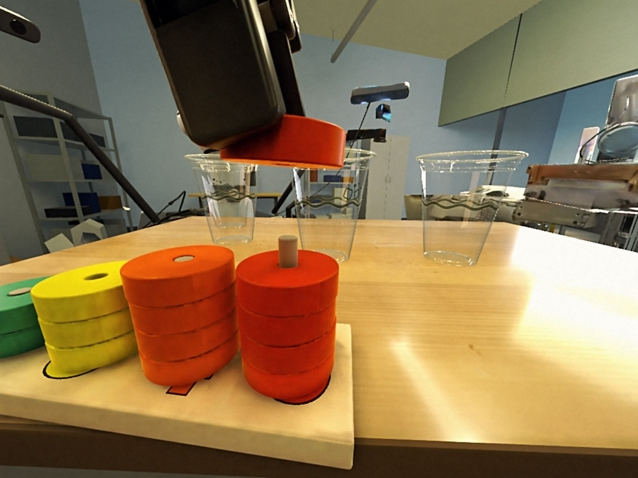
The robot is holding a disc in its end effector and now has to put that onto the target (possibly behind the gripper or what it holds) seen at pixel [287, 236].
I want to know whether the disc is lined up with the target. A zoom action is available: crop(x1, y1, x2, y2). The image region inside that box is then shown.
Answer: crop(170, 80, 370, 280)
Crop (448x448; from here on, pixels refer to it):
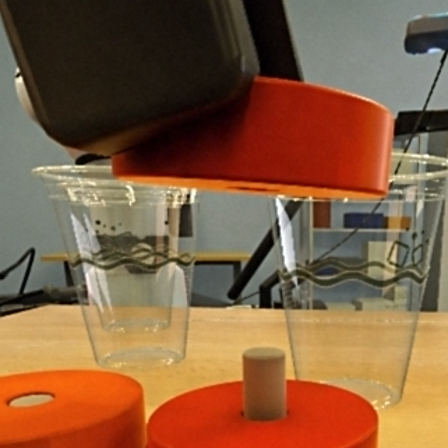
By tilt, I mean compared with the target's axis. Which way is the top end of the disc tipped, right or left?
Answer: It's tipped right.
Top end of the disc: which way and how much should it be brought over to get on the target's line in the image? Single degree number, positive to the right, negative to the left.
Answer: -3°
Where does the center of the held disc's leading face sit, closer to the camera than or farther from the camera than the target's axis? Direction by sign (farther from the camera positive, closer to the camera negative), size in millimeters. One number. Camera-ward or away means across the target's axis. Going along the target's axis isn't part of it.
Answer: -3
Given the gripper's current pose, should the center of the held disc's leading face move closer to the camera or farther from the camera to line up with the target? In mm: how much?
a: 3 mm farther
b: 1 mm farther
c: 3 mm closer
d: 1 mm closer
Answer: a
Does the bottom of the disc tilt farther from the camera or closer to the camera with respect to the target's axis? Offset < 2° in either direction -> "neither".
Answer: neither
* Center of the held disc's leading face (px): (255, 189)
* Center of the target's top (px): (263, 351)
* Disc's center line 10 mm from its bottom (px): (257, 111)
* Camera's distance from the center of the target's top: 8.0 cm
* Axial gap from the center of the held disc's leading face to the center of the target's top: 24 mm
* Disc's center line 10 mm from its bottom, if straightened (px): (254, 111)
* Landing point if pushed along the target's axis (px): (259, 355)
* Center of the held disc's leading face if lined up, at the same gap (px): (260, 191)
